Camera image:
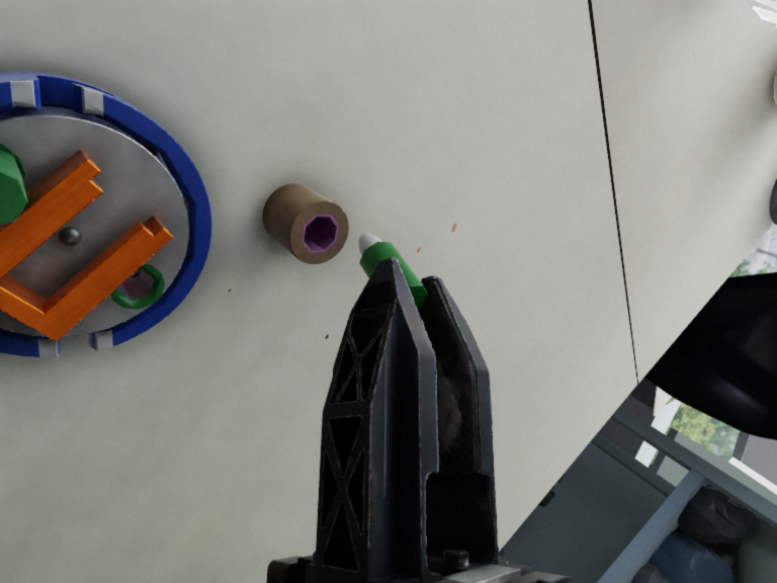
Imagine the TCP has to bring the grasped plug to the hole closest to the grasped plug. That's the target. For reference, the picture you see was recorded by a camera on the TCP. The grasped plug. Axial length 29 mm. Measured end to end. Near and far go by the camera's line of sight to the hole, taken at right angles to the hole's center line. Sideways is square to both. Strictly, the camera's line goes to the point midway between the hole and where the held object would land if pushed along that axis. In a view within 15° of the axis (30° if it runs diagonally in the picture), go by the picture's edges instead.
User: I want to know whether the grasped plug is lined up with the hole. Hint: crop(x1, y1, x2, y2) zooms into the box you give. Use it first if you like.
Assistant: crop(270, 140, 430, 300)
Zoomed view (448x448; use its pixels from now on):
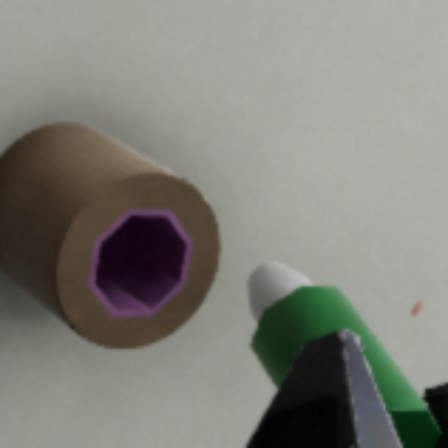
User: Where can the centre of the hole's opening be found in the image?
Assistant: [141, 263]
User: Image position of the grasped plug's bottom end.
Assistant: [266, 278]
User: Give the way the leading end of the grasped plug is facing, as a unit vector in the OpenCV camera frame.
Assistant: [-0.43, -0.65, 0.63]
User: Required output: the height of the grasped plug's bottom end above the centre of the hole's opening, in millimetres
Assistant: 20.8 mm
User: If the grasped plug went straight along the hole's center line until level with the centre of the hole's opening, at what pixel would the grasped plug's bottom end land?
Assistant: [169, 218]
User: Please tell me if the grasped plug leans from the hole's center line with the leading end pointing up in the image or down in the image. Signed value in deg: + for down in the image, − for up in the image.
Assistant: -16
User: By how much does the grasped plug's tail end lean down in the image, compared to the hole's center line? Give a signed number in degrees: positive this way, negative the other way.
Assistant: 16
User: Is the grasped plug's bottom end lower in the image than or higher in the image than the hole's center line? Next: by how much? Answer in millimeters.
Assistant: higher, 6.4 mm
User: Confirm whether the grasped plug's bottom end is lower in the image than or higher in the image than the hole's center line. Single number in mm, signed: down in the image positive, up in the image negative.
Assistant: -6.4
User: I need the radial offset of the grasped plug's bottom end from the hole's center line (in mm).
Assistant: 6.4 mm
